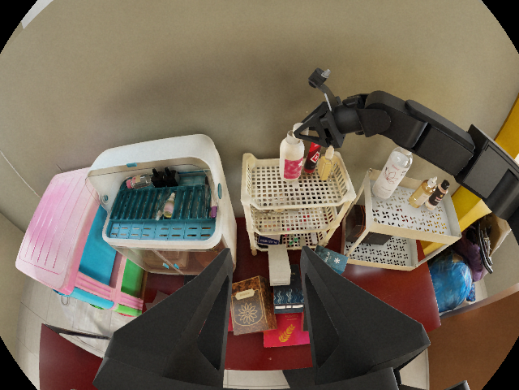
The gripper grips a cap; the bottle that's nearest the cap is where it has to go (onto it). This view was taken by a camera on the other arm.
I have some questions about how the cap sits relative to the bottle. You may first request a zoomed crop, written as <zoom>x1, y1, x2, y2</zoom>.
<zoom>250, 80, 350, 180</zoom>
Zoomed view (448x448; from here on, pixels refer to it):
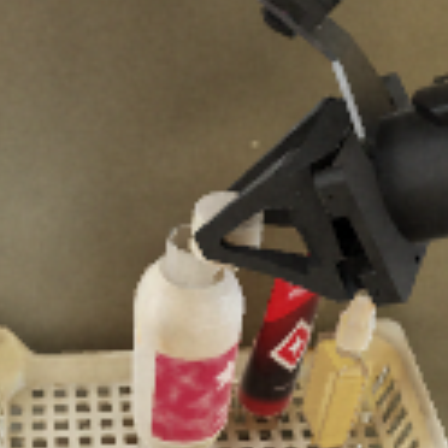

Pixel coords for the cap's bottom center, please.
(225, 246)

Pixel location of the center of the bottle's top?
(195, 239)

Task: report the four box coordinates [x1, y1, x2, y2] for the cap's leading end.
[190, 225, 259, 268]

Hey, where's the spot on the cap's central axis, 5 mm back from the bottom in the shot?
(226, 238)

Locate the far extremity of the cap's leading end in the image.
(226, 226)

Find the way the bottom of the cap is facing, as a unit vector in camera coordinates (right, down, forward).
[0.04, 0.57, 0.82]

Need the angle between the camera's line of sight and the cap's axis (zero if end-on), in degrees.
52

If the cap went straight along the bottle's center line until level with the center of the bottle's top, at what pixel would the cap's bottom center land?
(224, 254)

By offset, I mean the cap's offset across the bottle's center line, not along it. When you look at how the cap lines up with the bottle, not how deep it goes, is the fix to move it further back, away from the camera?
Yes

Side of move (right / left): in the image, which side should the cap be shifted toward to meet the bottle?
Left

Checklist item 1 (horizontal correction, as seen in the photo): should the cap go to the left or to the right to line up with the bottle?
Left
